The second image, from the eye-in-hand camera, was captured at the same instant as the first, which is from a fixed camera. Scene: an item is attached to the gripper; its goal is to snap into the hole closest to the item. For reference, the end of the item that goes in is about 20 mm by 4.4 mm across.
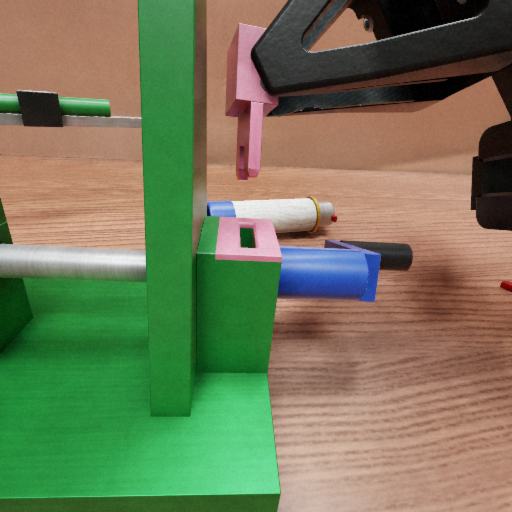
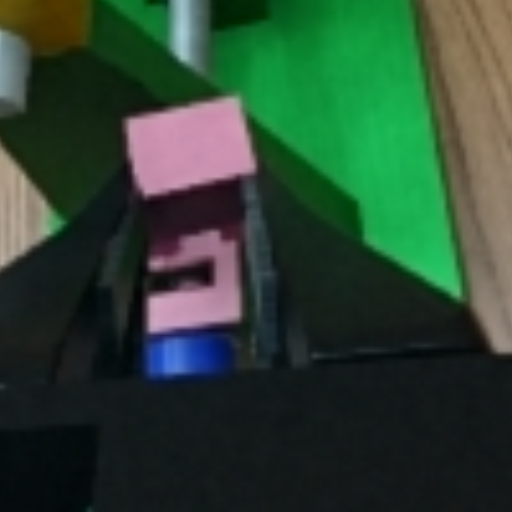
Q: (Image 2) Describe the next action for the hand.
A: Swing the item's back end 18° left, pivoting on its leading end. Roll it 11° clockwise, as seen from its back end. Move the item 13.2 mm left and 1.5 mm down in the image. Then guide it straight in.
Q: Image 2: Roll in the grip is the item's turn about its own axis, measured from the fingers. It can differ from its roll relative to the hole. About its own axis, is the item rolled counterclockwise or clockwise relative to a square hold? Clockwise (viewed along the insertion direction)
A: Counterclockwise
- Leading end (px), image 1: (246, 179)
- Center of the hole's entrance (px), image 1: (247, 234)
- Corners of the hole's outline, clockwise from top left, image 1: (239, 222), (254, 223), (257, 247), (239, 246)
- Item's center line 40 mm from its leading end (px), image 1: (252, 58)
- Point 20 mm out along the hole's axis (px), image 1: (251, 175)
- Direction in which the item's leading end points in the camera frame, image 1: [-0.05, 0.99, 0.14]
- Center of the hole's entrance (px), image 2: (167, 279)
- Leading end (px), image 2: (200, 241)
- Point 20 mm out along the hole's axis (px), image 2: (130, 249)
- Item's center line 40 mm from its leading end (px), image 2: (191, 157)
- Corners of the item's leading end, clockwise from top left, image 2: (151, 243), (244, 221), (249, 239), (154, 262)
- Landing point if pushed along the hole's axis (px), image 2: (226, 265)
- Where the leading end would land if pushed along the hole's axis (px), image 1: (244, 220)
